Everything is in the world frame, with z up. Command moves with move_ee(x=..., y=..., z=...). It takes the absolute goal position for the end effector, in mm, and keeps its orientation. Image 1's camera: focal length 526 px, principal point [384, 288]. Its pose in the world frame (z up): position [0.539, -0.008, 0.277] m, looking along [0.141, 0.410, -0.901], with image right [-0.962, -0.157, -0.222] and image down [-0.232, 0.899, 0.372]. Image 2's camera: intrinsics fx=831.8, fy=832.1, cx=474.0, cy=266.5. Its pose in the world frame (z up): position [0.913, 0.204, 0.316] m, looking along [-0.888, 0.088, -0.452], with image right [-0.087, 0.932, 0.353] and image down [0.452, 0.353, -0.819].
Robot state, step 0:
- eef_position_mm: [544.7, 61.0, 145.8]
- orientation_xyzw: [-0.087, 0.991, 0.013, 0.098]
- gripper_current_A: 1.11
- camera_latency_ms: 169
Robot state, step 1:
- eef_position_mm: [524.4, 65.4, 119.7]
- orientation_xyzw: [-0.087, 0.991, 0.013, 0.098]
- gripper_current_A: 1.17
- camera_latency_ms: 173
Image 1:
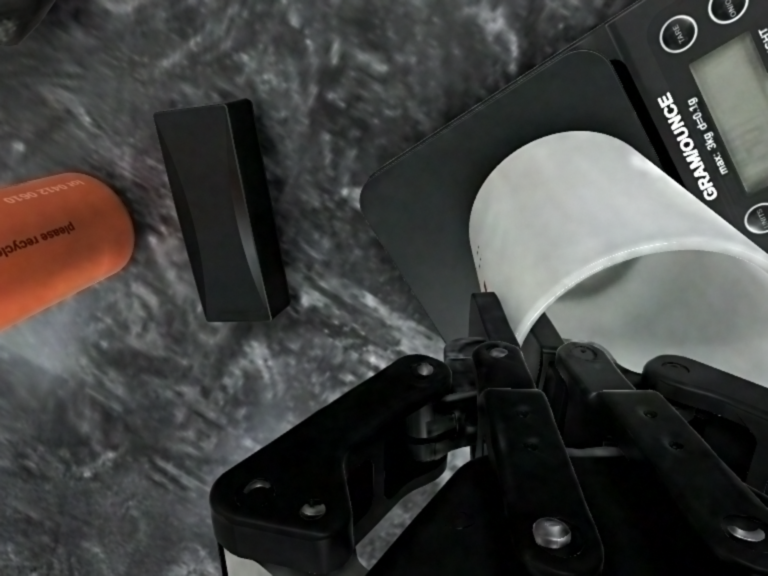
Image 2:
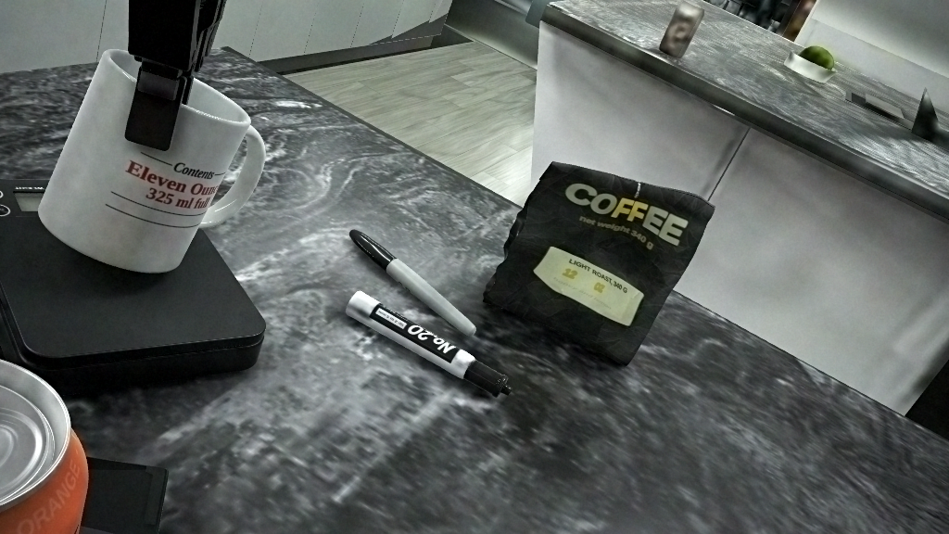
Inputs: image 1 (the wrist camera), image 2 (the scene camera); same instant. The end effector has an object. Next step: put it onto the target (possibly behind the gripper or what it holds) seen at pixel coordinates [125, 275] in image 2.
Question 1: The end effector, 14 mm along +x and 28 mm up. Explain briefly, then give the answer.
Now at [524.4, 65.4, 119.7]
Move by [14.0, 0.0, 28.0]
x: 524.4 + 14.0 = 538.4
y: 65.4 + 0.0 = 65.4
z: 119.7 + 28.0 = 147.7
Answer: move_ee(x=538.4, y=65.4, z=147.7)
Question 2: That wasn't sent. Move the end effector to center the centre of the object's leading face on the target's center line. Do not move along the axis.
move_ee(x=534.3, y=80.8, z=119.7)
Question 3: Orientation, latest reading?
[-0.087, 0.991, 0.013, 0.098]
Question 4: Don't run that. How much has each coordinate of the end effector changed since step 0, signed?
[-20.3, 4.4, -26.1]
